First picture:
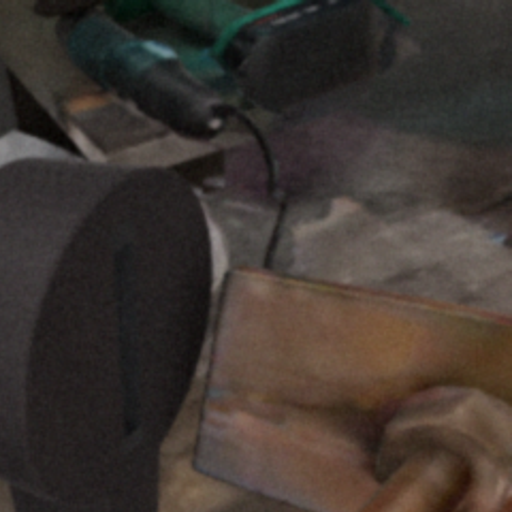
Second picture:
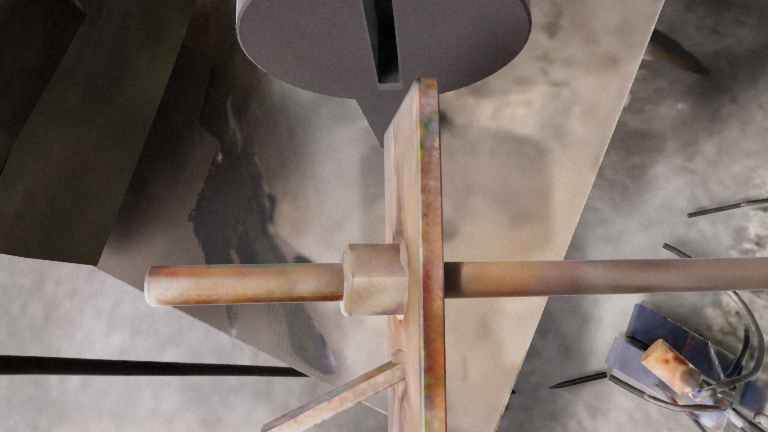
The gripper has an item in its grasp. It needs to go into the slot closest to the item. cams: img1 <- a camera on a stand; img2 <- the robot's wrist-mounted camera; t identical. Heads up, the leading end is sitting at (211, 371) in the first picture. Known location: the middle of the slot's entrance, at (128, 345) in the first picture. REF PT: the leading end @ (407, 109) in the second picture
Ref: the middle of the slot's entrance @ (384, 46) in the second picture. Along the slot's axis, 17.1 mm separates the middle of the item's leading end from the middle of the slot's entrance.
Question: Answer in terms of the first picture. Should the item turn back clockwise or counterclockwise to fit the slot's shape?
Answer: counterclockwise

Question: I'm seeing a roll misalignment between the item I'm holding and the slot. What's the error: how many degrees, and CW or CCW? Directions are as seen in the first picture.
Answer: 13.4° CW

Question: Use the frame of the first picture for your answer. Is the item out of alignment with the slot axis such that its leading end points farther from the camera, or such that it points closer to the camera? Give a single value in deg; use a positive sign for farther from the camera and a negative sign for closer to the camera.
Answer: -1.2
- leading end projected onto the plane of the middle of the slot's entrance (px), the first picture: (143, 354)
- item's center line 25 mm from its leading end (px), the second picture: (409, 192)
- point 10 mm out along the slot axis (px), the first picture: (168, 354)
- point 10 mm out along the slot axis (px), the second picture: (384, 78)
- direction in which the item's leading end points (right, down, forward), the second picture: [-0.02, -0.99, 0.15]

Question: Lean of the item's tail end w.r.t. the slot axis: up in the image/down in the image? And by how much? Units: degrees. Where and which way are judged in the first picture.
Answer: 1.3 deg down
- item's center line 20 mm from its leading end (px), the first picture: (302, 396)

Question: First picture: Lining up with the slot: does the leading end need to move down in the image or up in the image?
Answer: up

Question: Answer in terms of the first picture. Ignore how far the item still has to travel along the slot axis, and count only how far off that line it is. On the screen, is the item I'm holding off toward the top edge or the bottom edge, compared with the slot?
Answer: bottom
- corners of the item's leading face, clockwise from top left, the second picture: (415, 73), (439, 74), (400, 134), (383, 134)

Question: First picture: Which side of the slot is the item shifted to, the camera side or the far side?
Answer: The far side, 8.5 mm.

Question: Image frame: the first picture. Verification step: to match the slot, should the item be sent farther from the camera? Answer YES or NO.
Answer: NO
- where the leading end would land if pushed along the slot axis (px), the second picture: (405, 54)
